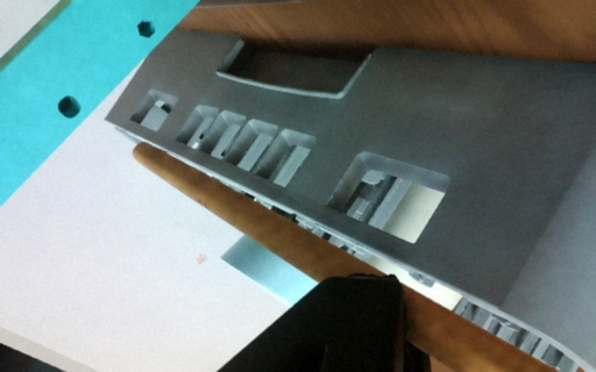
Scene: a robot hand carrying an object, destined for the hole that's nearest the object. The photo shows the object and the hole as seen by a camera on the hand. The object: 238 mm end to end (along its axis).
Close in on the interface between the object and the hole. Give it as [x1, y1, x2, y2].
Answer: [10, 0, 220, 210]
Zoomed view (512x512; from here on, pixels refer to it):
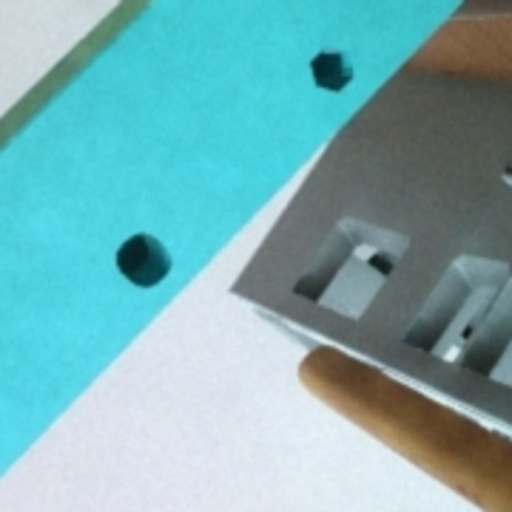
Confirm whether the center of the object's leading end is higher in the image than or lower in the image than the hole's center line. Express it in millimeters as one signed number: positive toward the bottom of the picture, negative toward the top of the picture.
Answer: 0.0
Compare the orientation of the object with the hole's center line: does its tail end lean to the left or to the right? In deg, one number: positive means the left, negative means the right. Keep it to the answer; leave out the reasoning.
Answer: 0.7
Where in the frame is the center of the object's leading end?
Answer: (323, 371)
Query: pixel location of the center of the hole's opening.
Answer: (144, 260)
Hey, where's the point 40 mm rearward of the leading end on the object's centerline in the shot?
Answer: (439, 441)
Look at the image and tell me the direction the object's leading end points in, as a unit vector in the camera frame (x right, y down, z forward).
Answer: [-0.51, -0.23, 0.83]
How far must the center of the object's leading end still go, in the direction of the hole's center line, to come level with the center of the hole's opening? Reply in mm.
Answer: Hard to tell when looking along the axis: roughly 121 to 155 mm. A look from the side would settle it.
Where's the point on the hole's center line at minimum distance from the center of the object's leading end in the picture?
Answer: (363, 366)
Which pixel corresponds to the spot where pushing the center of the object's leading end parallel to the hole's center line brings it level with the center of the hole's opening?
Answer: (115, 262)
